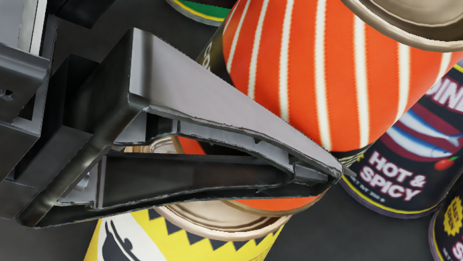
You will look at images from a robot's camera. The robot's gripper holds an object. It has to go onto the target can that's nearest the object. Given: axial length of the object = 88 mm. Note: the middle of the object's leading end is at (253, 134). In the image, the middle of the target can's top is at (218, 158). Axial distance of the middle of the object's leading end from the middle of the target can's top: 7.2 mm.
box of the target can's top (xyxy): [127, 87, 304, 236]
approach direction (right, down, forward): [-0.30, 0.61, 0.73]
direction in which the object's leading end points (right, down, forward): [-0.40, 0.48, 0.78]
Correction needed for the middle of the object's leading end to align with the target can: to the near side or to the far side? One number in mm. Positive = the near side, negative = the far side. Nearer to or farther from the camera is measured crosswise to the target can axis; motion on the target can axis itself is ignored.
+8
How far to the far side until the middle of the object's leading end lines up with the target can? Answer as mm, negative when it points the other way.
-8
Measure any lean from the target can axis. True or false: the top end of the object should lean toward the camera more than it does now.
False
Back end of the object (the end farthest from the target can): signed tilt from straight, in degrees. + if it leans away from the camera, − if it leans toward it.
-5.1°
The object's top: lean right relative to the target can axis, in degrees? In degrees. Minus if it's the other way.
+8.8
